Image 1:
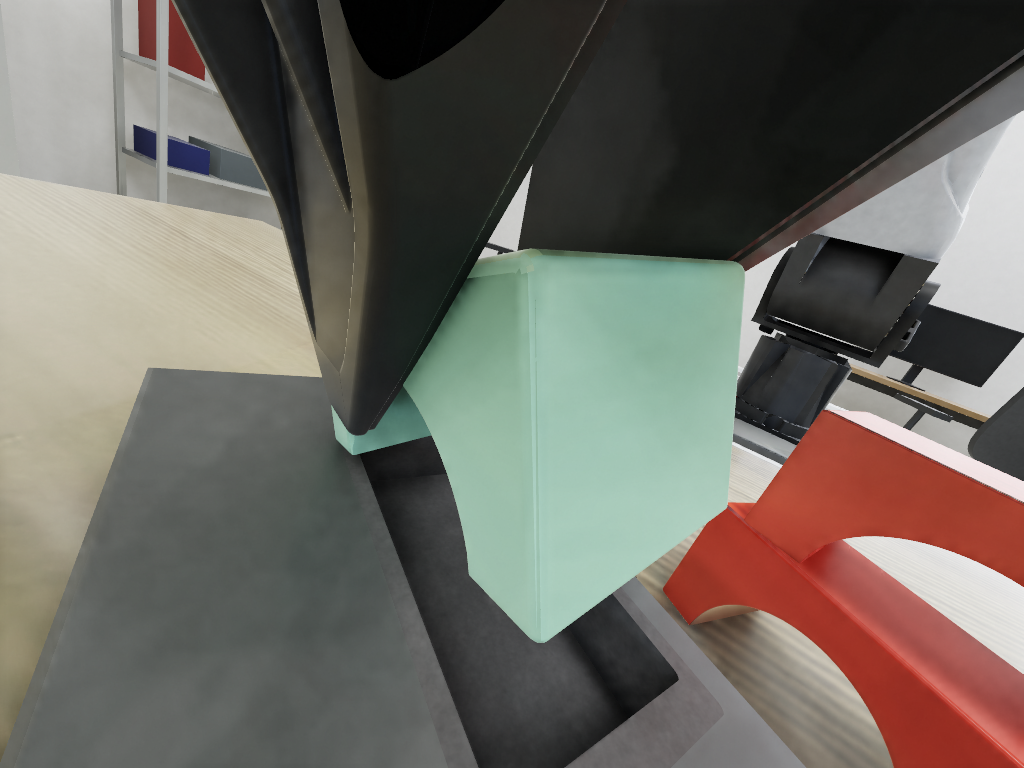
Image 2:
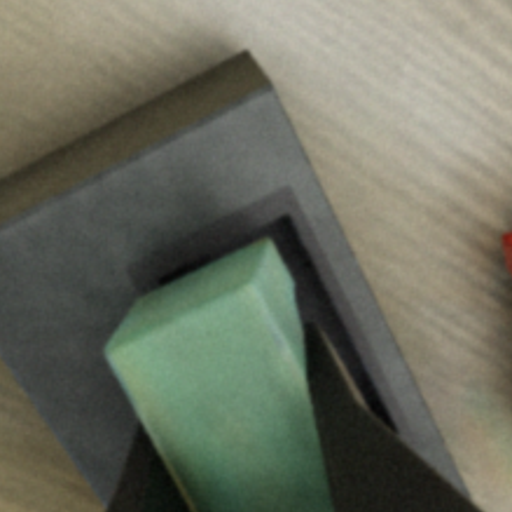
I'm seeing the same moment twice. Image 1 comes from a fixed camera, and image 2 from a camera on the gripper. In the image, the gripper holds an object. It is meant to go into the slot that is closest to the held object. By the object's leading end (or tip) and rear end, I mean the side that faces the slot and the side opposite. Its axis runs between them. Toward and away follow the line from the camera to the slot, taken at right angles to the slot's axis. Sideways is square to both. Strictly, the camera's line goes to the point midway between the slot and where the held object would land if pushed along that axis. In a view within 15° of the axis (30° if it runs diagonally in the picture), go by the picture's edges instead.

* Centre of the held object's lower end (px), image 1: [483, 467]
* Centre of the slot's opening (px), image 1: [484, 531]
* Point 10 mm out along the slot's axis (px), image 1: [502, 485]
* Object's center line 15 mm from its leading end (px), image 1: [478, 373]
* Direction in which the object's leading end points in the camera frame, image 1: [0.04, 0.98, 0.21]
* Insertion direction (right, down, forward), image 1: [-0.32, 0.88, 0.35]
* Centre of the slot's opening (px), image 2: [280, 363]
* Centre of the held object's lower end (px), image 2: [275, 401]
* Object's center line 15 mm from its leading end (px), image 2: [266, 435]
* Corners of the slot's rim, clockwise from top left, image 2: [147, 283], [288, 212], [400, 435], [273, 495]
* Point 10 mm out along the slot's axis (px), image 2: [292, 391]
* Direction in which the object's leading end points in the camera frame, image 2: [0.25, -0.20, 0.95]
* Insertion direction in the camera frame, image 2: [-0.09, -0.40, 0.91]
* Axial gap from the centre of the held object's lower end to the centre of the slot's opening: 12.8 mm
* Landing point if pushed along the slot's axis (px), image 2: [261, 365]
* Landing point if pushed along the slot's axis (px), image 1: [461, 528]

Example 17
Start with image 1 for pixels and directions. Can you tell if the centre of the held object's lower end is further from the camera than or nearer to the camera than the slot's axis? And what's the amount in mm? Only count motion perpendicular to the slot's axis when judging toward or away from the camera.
1.3 mm nearer

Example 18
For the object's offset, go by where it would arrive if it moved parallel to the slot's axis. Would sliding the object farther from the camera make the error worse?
No

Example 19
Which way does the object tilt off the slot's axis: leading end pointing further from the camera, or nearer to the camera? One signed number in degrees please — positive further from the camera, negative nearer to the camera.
-6

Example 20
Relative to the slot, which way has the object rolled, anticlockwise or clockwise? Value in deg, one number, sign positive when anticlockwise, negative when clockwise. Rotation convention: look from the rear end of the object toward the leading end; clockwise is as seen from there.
+3
